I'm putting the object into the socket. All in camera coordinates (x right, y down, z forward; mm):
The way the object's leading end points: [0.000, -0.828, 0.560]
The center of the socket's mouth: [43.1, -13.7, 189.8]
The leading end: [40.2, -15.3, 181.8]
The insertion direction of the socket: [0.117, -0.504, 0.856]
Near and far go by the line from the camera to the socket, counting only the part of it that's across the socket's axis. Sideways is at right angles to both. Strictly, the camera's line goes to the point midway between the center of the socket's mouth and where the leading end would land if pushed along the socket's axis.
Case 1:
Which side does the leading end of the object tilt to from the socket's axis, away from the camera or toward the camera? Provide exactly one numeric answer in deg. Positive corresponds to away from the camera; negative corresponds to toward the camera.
-26

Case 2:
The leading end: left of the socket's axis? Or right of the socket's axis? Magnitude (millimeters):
0.7 mm left

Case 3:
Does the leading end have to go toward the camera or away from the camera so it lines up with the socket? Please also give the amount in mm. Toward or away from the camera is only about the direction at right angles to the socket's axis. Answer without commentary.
5.8 mm away
